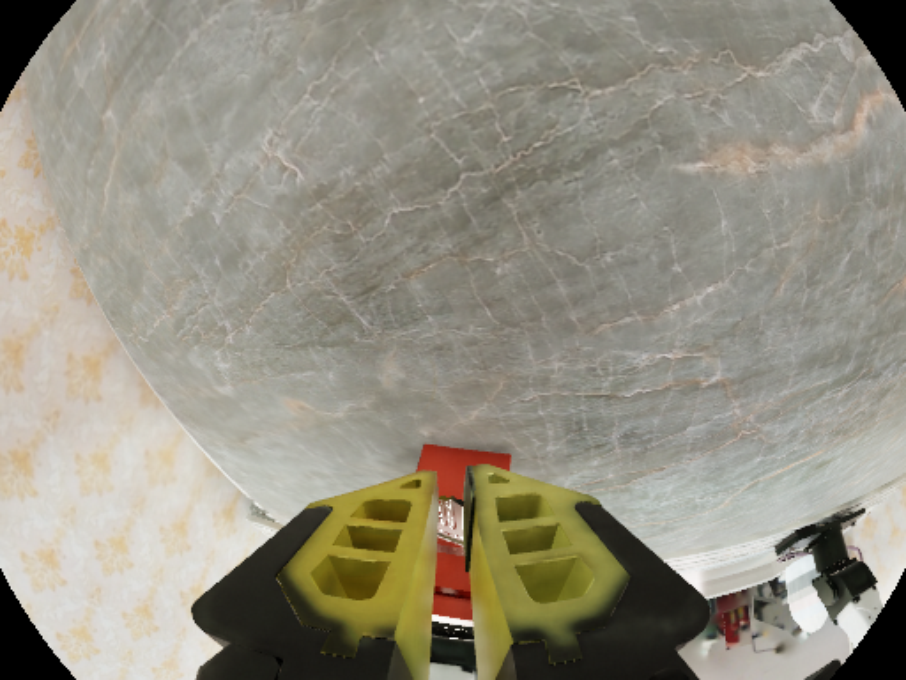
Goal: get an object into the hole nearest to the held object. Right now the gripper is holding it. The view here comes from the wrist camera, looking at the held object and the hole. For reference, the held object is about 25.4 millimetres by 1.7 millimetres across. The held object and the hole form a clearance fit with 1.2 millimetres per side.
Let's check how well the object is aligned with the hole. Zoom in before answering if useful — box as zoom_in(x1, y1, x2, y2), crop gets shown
zoom_in(350, 410, 530, 590)
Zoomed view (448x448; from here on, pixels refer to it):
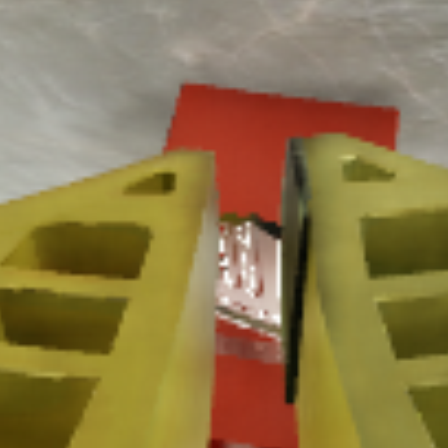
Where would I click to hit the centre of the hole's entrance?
(258,350)
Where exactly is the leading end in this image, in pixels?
(257,326)
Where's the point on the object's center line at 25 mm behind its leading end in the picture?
(255,284)
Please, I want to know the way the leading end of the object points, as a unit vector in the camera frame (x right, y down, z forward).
[0.02, 0.73, 0.69]
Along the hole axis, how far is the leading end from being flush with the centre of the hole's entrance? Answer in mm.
Unclear at this size: probably 14 to 32 mm. A closer look would settle it.
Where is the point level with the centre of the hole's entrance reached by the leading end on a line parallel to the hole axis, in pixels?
(260,366)
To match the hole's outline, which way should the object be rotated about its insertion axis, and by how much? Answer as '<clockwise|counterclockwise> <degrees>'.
counterclockwise 12
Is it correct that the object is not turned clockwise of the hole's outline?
No
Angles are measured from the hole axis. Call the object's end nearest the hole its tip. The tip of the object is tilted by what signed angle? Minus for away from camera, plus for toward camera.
-5°
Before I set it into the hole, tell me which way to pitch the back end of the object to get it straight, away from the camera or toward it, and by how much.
Away from the camera by 5°
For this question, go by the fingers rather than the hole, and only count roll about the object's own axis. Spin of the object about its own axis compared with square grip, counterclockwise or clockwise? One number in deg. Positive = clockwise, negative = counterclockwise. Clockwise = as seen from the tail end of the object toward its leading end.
+23
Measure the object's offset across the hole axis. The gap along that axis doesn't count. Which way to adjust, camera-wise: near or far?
Far.
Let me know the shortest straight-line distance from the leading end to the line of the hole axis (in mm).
3.3
